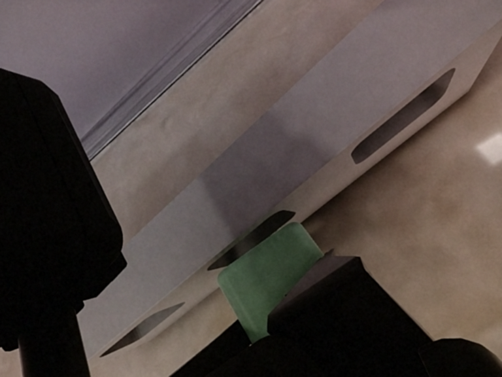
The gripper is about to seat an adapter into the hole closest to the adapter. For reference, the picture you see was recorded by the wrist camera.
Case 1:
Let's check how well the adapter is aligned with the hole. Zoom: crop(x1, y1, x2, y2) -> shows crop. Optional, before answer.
crop(180, 150, 360, 330)
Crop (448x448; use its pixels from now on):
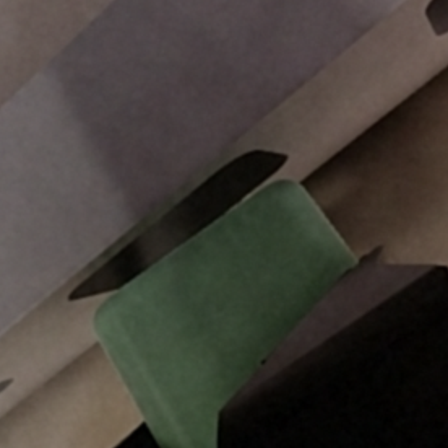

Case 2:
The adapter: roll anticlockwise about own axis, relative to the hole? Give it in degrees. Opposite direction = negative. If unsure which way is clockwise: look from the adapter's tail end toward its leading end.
-16
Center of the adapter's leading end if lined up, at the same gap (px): [199, 253]
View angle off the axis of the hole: 78 degrees
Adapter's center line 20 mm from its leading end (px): [263, 350]
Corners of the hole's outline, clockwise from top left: [54, 305], [245, 147], [296, 156], [134, 285]
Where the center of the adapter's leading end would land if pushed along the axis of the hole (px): [178, 220]
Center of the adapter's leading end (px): [196, 248]

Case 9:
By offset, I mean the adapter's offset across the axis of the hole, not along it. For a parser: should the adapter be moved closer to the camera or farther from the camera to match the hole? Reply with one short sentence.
It should be moved farther from the camera.

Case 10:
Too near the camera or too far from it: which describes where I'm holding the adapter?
Too near the camera.

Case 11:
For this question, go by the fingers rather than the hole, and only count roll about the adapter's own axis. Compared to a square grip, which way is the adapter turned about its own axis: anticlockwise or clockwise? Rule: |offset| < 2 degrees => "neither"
Clockwise
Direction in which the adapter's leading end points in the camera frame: [-0.54, -0.76, 0.36]
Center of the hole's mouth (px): [182, 226]

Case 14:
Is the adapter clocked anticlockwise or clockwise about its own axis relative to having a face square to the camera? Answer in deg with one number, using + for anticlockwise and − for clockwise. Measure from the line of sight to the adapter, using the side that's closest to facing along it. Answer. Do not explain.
+5
